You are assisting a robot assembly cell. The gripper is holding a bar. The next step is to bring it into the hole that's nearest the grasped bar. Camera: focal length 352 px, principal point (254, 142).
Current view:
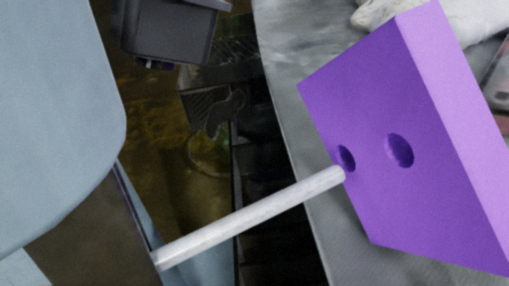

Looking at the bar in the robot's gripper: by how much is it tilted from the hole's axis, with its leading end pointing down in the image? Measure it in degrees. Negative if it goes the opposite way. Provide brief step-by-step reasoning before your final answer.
Leading end at (340, 172)
50 mm back along its center line: (249, 215)
If it were straight, that would be at (252, 221)
The difference has a component of 7.3 px up in the image
At about 2.29 px/mm, that's 7.3 / 2.29 = 3.2 mm
Its tail end leans asin(3.2 / 50) = 4° that way, so its leading end points down in the image
Answer: 4
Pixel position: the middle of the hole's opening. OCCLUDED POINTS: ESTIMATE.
(345, 158)
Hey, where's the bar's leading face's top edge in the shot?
(336, 163)
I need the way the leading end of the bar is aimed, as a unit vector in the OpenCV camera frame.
[0.89, -0.36, 0.29]
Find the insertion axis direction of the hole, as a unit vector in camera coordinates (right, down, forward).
[0.86, -0.41, 0.31]
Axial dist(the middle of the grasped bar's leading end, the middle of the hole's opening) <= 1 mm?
no
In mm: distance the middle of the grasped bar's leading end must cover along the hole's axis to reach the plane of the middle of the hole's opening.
6.0 mm
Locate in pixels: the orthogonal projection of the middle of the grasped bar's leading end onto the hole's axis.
(335, 163)
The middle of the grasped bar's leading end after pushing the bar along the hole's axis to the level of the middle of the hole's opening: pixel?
(350, 166)
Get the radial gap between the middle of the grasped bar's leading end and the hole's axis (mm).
4.8
